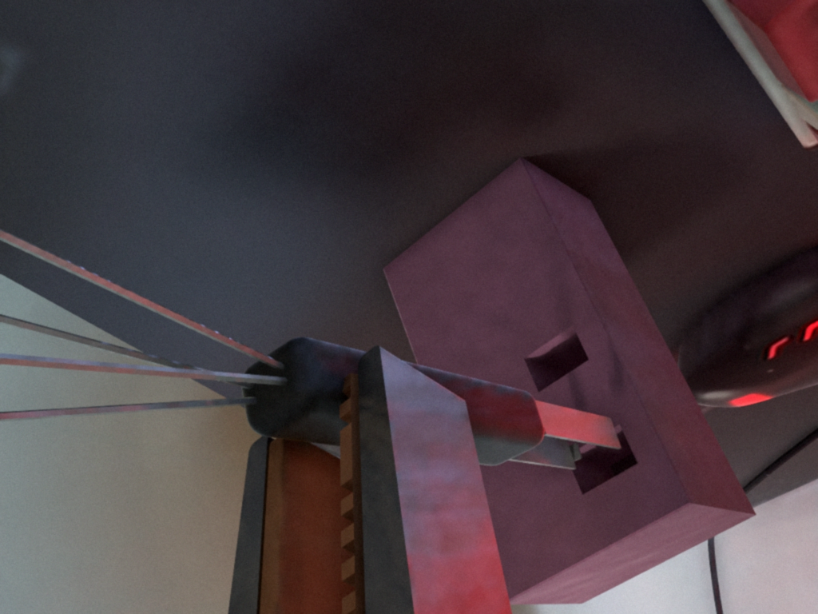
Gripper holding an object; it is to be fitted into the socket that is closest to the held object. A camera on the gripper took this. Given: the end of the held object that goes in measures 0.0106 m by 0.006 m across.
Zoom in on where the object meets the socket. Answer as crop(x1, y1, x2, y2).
crop(470, 360, 670, 560)
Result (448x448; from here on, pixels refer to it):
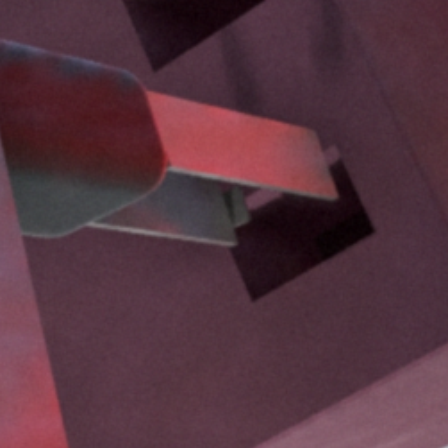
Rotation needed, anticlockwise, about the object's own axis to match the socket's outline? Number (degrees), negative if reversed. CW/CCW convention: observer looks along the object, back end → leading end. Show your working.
Across its leading end, its midline runs from (264, 156) to (287, 222)
Matched to the socket, that would run from (261, 157) to (290, 221)
So it's rolled about 6° clockwise
So: 6
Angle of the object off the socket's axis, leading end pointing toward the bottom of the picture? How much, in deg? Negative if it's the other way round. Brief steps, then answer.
Leading end at (275, 189)
30 mm back along its center line: (75, 152)
If it were straight, that would be at (73, 140)
The difference has a component of 11.4 px toward the bottom of the picture
At about 13.77 px/mm, that's 11.4 / 13.77 = 0.8 mm
Its back end leans asin(0.8 / 30) = 2° that way, so its leading end points toward the top of the picture
So: -2
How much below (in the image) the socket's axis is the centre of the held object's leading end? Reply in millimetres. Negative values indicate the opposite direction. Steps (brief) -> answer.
Leading end at (275, 189), socket at (293, 224)
Gap along the axis ≈ 4.3 mm
Pushed straight in, it lands at (301, 195)
Its miss has a component of 29.7 px toward the top of the picture
Scale that way ≈ 11.84 px/mm
Offset = 29.7 / 11.84 = 2.5 mm
So: -2.5
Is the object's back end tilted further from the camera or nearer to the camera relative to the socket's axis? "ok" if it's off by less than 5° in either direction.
ok
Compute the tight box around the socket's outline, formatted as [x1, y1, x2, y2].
[215, 144, 375, 303]
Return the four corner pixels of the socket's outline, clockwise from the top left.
(215, 216), (334, 144), (375, 232), (252, 303)
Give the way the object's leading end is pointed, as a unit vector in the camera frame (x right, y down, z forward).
[0.63, 0.20, 0.75]
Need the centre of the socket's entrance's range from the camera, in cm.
18.5 cm
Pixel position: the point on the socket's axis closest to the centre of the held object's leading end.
(268, 218)
